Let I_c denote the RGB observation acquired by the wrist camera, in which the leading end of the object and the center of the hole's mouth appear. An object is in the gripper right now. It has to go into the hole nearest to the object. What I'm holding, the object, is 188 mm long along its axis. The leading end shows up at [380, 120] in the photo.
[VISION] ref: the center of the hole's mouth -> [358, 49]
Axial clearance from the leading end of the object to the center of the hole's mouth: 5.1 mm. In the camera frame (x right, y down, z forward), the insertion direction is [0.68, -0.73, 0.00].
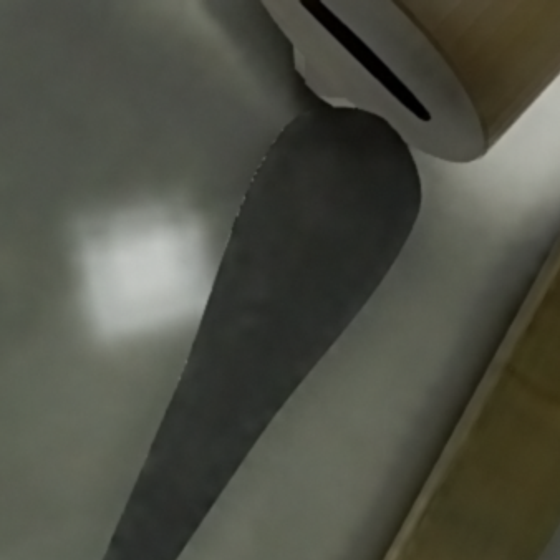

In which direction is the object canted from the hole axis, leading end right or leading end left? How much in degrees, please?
left, 12°
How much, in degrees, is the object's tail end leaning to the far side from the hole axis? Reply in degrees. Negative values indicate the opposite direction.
-14
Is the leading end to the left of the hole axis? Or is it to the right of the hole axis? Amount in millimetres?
right, 8.7 mm
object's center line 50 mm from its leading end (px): [205, 434]
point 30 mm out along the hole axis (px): [208, 211]
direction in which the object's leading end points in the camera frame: [0.48, -0.85, 0.24]
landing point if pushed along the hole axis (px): [405, 92]
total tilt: 19°
